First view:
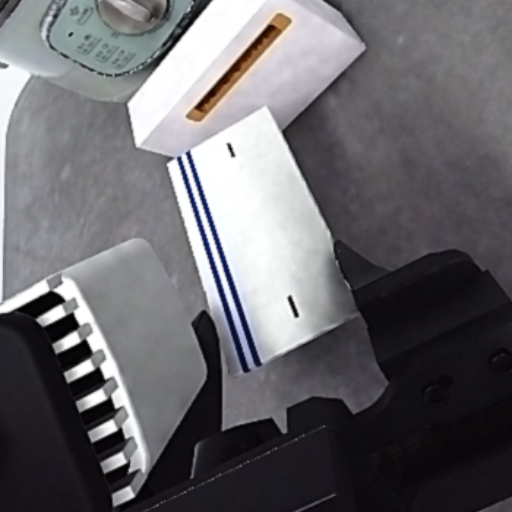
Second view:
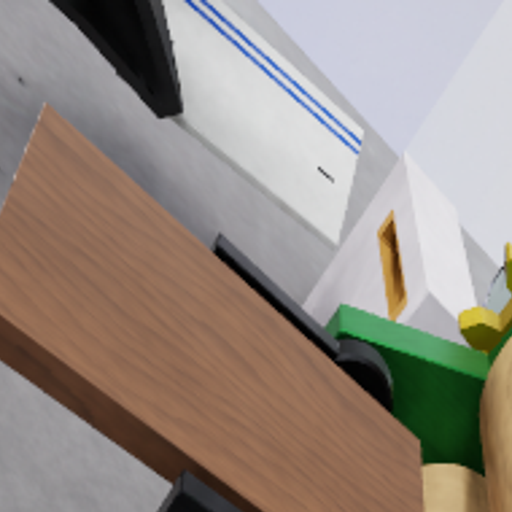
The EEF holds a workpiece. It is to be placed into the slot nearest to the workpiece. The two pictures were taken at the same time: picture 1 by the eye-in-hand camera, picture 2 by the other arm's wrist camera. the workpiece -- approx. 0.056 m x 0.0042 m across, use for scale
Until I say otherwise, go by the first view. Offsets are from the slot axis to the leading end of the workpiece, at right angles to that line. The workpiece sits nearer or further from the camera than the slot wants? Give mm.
Further, 12.8 mm.

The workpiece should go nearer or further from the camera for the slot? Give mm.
Nearer, 12.8 mm.

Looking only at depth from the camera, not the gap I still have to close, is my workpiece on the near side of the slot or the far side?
It's on the far side.

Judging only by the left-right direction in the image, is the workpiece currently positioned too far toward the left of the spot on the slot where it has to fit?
Yes

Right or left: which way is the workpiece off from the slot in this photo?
It's off to the left.

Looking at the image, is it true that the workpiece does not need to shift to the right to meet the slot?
No

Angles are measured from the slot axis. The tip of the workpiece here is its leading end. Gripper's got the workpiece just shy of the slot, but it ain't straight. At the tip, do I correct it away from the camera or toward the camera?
Away

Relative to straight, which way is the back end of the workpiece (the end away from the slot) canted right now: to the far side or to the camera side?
Far side

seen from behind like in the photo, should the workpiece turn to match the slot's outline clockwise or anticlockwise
anticlockwise

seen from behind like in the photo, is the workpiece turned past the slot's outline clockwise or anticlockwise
clockwise
